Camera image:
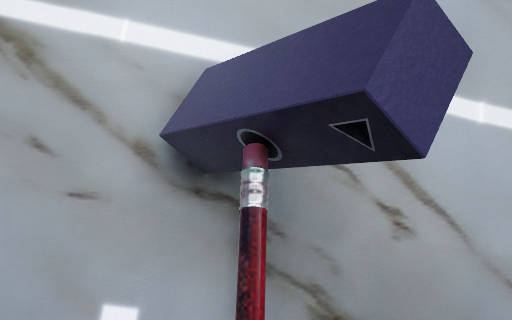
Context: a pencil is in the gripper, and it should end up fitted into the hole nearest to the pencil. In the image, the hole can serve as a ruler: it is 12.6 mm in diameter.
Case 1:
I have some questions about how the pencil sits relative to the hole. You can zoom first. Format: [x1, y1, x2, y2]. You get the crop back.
[180, 80, 340, 240]
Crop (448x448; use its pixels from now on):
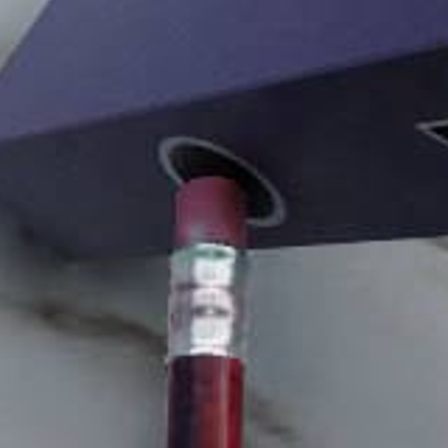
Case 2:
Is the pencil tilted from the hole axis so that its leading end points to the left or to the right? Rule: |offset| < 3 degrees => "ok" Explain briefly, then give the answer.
Leading end at [212, 188]
20 mm back along its center line: [206, 373]
If it were straight, that would be at [115, 348]
The difference has a component of 90.4 px to the right
At about 10.24 px/mm, that's 90.4 / 10.24 = 8.8 mm
Its tail end leans asin(8.8 / 20) = 26° that way, so its leading end points to the left
Final answer: left
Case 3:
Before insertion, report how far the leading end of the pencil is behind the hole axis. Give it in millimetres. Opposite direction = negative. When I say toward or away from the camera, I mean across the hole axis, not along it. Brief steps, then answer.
Leading end at [212, 188], hole at [221, 182]
Gap along the axis ≈ 2.1 mm
Pushed straight in, it lands at [222, 173]
Its miss has a component of 8.3 px toward the viewer
Scale that way ≈ 3.91 px/mm
Offset = 8.3 / 3.91 = 2.1 mm
Final answer: -2.1
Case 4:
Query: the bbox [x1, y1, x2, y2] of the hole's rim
[168, 143, 275, 219]
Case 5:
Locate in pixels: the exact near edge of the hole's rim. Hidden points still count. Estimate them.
[234, 160]
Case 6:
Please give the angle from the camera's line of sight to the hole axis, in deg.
66 degrees
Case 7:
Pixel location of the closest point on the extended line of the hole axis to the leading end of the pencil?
[212, 197]
